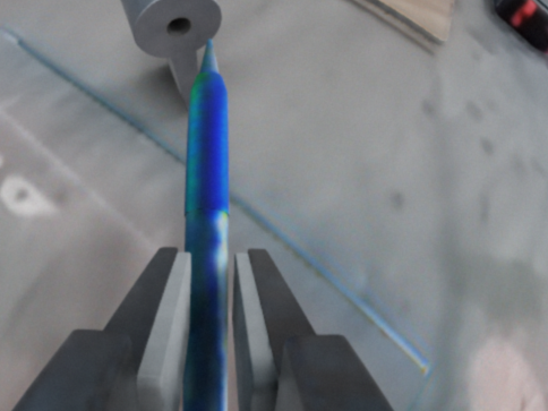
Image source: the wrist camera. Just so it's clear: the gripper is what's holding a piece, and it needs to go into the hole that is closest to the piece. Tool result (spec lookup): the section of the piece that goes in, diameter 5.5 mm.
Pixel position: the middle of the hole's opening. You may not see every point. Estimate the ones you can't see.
(178, 27)

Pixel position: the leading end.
(209, 40)

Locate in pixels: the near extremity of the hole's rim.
(174, 19)

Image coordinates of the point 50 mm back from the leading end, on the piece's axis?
(207, 171)

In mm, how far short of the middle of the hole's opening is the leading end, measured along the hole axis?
8 mm

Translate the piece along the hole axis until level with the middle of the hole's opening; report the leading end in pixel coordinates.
(201, 25)

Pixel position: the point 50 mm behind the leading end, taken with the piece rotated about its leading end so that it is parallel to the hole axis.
(268, 163)

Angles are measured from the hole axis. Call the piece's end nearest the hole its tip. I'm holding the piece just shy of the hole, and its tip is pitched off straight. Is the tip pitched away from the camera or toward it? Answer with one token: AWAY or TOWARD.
AWAY

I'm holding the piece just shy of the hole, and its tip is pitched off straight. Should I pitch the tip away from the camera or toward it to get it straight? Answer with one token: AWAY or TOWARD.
TOWARD

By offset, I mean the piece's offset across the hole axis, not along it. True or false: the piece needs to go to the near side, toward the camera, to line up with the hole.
True

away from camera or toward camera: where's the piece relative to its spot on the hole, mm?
away from camera, 4 mm

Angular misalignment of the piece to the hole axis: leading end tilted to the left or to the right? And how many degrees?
Right, 18°
